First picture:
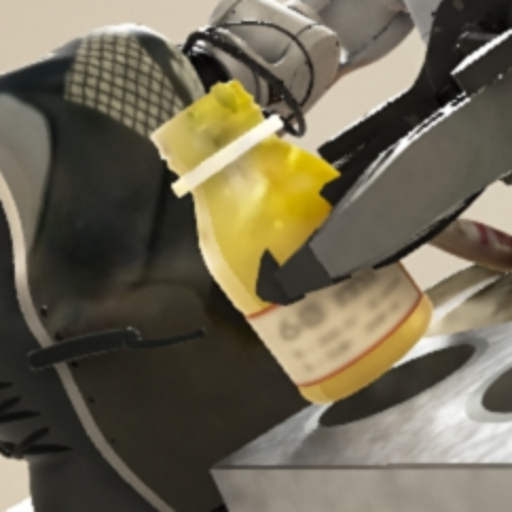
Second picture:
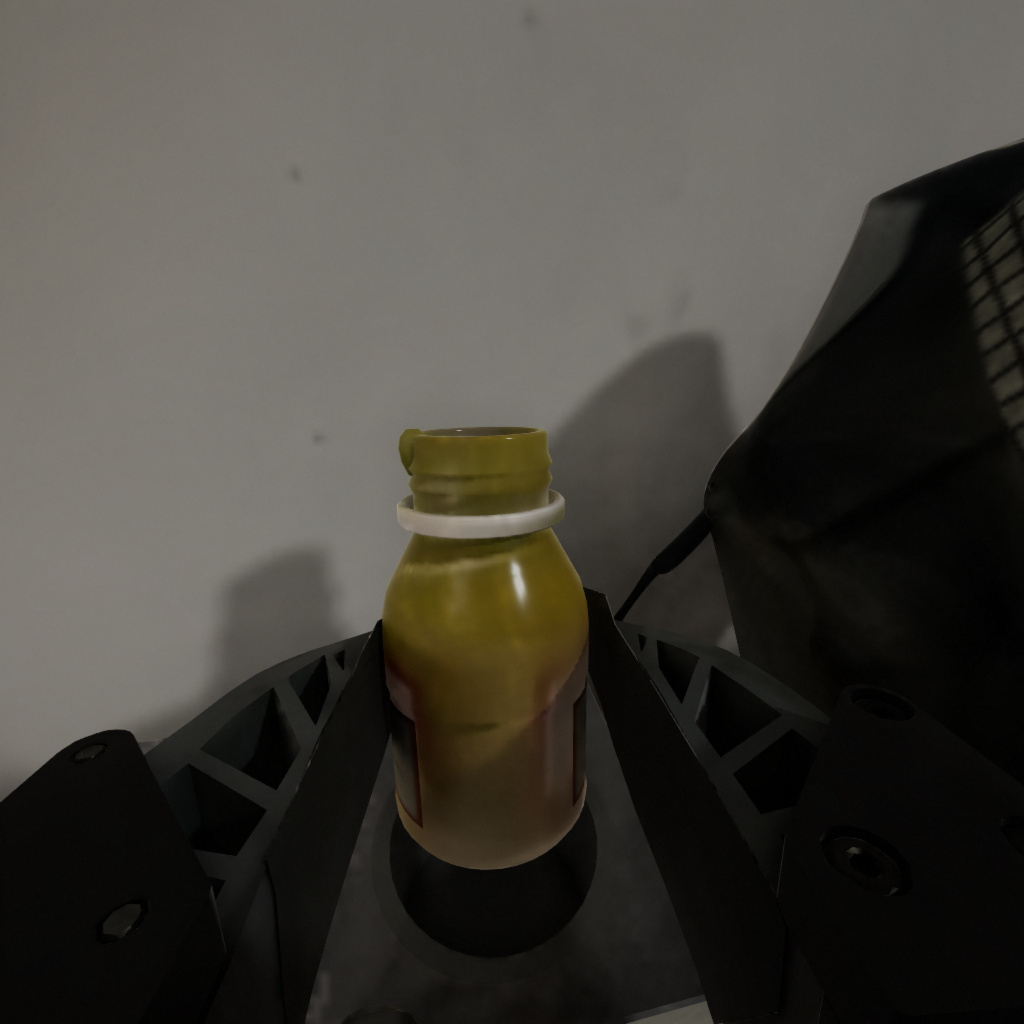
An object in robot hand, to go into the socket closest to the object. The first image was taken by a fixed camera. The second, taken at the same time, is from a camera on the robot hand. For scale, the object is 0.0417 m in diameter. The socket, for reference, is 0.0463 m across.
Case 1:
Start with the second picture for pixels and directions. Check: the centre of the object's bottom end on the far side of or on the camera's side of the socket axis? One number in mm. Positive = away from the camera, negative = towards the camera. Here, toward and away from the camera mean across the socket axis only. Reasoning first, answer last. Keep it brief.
The second picture: bottom at (492, 793), socket at (494, 831)
The first picture: bottom at (374, 357), socket at (397, 383)
Let g be the gap along the axis, d the offset away from the second picture's camera, and s the offset to the right in the second picture
s ≈ -0.3 mm
In the second picture it looks 7.3 mm out along the axis: 0.52 g + 0.85 d = 7.3
In the first picture it looks 8.7 mm out along the axis: 0.98 g - 0.08 d + 0.19 s = 8.7
Solving: g = 9.2 mm, d = 3.0 mm
Answer: 3.0
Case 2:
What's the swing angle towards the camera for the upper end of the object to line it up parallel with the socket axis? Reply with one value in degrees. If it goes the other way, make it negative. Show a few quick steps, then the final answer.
Bottom at (492, 793)
50 mm back along its center line: (484, 583)
If it were straight, that would be at (490, 612)
The difference has a component of 34.5 px away from the camera
At about 3.1 px/mm, that's 34.5 / 3.1 = 11.1 mm
Its upper end leans asin(11.1 / 50) = 13° that way, so its bottom points towards the camera
Answer: 13
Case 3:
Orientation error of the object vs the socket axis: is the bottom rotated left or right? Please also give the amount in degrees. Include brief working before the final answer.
Bottom at (492, 793)
50 mm back along its center line: (484, 583)
If it were straight, that would be at (490, 612)
The difference has a component of 6.4 px left
At about 5.24 px/mm, that's 6.4 / 5.24 = 1.2 mm
Its upper end leans asin(1.2 / 50) = 1° that way, so its bottom points right
Answer: 1° right
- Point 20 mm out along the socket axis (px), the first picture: (366, 315)
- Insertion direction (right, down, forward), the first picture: [0.41, 0.91, 0.03]
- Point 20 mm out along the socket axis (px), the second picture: (493, 772)
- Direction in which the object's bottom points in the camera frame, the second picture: [0.02, 0.97, 0.23]
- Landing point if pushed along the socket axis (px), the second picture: (492, 819)
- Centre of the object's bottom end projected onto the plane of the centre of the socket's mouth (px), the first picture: (388, 388)
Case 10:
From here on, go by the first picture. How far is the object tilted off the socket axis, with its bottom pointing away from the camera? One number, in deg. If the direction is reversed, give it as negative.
6
